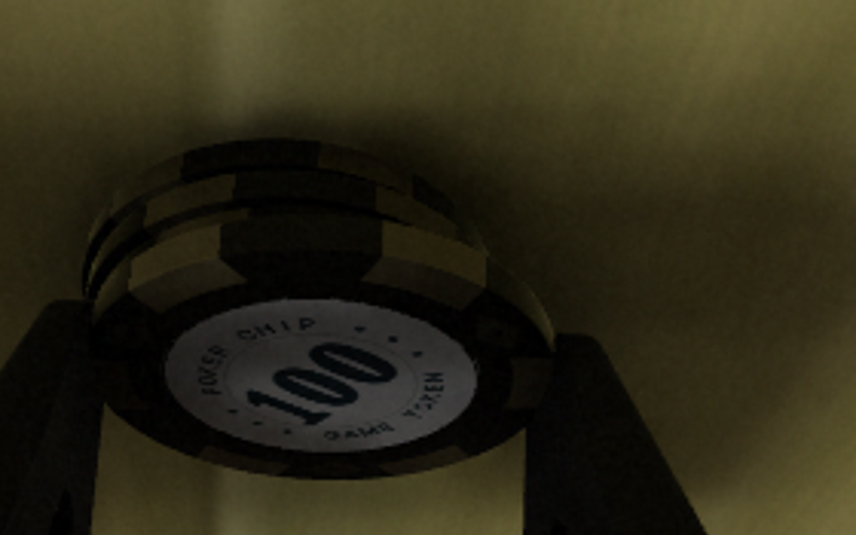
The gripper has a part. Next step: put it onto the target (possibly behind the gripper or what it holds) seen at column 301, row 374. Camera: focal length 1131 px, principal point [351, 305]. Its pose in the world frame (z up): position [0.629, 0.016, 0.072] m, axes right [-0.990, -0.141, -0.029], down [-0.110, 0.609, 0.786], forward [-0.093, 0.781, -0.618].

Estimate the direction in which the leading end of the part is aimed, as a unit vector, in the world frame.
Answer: [0.02, -0.09, -1.00]

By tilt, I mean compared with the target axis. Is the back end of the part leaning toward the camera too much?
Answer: No

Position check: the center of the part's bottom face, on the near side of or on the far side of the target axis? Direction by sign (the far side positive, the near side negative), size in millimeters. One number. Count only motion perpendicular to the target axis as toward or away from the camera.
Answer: -7.9

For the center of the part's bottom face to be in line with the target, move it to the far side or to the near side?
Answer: Far side

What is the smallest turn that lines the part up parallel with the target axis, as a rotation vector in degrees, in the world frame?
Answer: [5, 1, 0]

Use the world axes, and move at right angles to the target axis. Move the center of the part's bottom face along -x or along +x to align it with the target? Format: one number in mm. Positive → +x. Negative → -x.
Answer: 1.2

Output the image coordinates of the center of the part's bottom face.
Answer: [322, 352]

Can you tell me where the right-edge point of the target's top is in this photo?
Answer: [512, 387]

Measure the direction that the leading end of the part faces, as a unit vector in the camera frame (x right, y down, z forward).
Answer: [0.02, -0.84, 0.54]

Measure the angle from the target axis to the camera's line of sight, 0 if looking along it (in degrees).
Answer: 55

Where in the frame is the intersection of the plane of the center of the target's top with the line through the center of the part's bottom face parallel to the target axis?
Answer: [323, 325]

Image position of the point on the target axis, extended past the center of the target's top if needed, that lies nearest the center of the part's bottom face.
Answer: [299, 400]
